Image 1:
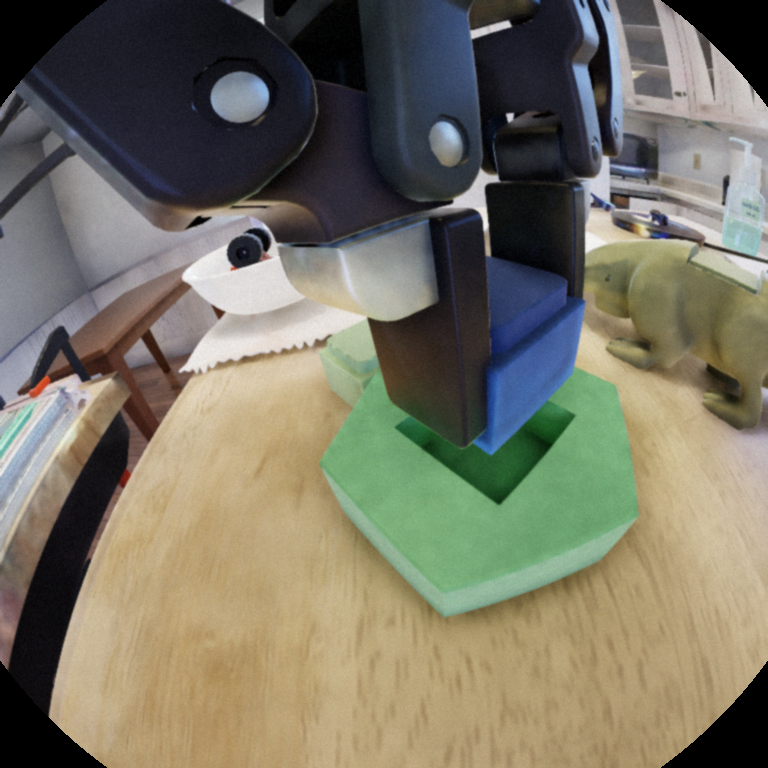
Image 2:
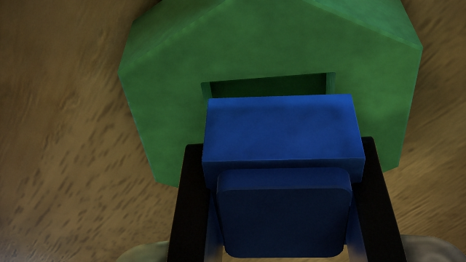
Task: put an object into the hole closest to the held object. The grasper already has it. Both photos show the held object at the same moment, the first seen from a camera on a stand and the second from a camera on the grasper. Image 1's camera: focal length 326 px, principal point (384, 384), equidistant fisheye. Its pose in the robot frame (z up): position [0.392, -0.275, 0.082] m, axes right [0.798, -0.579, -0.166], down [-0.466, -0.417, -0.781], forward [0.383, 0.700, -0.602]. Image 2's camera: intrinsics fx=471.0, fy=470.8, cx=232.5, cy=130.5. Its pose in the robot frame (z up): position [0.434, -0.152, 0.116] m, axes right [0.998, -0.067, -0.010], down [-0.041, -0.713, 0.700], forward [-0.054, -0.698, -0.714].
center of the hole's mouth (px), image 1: (488, 422)
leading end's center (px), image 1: (482, 378)
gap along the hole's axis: 11 mm
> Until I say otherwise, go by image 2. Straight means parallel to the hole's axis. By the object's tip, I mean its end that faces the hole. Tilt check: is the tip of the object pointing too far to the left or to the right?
right
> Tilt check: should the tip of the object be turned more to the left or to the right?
left
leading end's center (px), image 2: (279, 143)
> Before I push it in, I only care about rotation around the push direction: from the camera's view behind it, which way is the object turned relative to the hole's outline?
Clockwise
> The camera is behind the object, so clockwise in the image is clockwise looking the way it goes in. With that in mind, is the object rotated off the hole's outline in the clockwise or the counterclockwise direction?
It's rotated off in the clockwise direction.
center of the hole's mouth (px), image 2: (270, 125)
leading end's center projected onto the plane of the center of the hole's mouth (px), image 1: (481, 411)
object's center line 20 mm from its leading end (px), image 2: (282, 210)
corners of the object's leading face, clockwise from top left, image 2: (207, 97), (351, 93), (339, 182), (221, 184)
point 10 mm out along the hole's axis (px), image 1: (490, 390)
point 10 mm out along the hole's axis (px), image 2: (272, 152)
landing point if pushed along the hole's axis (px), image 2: (276, 114)
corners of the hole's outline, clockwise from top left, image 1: (393, 427), (478, 366), (576, 415), (498, 505)
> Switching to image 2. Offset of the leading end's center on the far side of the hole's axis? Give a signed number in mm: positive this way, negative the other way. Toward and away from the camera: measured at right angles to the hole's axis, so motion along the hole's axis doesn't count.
-4
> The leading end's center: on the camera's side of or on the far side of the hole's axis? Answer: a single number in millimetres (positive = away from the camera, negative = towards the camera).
-4
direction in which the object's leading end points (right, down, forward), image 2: [0.04, -0.71, 0.70]
